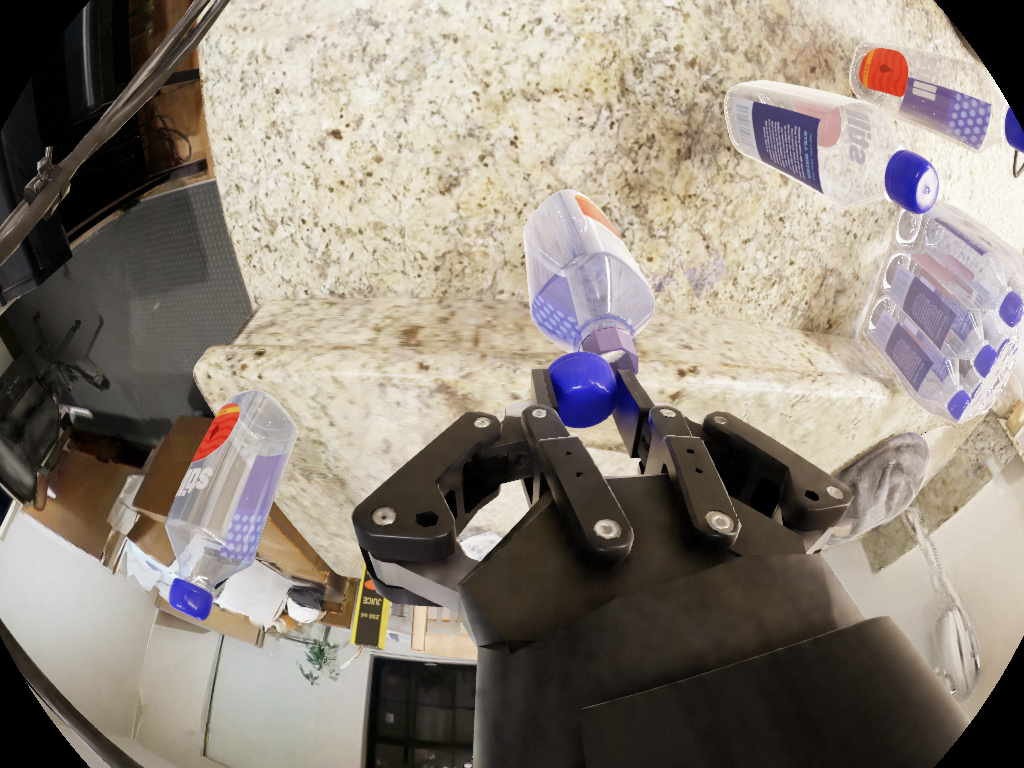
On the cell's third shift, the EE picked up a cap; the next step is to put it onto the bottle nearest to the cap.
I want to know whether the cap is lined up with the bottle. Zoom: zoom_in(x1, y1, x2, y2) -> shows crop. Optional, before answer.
zoom_in(440, 250, 670, 480)
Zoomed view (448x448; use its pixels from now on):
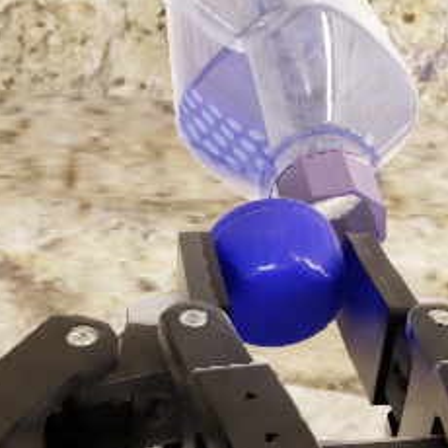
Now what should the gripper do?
Shift the cap 16.7 mm right and 5.8 mm farther from the camera. Then slide it straight on.
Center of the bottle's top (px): [337, 232]
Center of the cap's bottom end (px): [268, 246]
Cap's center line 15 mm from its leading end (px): [277, 292]
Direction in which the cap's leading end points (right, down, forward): [-0.01, -0.69, 0.72]
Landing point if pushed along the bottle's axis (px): [265, 232]
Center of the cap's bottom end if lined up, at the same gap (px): [341, 246]
